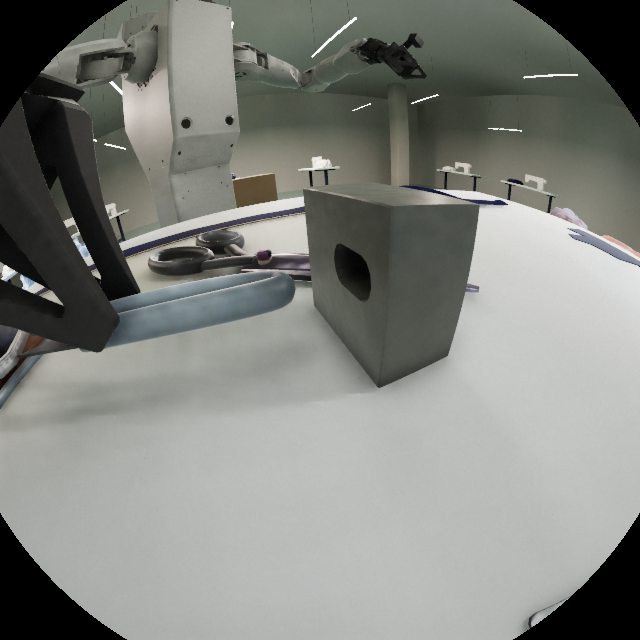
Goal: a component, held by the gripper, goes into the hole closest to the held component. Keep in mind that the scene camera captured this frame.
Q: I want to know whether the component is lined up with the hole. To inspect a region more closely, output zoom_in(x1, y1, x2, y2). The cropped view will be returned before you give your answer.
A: zoom_in(80, 50, 450, 420)
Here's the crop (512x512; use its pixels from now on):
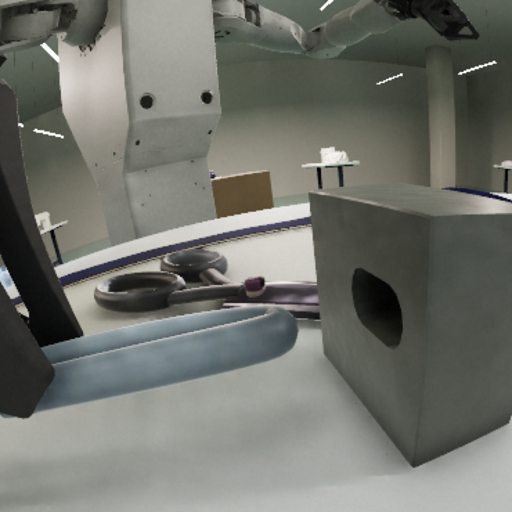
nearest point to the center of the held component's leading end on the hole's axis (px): (297, 324)
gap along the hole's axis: 18.5 mm
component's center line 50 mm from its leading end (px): (79, 368)
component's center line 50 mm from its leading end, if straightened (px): (77, 390)

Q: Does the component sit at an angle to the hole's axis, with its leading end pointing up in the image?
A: no

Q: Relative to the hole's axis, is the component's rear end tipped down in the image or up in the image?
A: up

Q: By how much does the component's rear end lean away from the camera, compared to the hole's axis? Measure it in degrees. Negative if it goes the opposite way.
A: 5

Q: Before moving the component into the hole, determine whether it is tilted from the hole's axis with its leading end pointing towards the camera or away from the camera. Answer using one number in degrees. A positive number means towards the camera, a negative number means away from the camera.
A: 5
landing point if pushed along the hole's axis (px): (374, 308)
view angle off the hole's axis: 65°
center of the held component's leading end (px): (297, 327)

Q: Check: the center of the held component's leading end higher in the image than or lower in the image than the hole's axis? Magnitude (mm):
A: lower, 0.5 mm
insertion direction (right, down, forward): [0.92, -0.27, 0.27]
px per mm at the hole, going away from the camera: 1.9
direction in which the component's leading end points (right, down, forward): [0.96, -0.18, 0.21]
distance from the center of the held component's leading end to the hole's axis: 0.6 mm
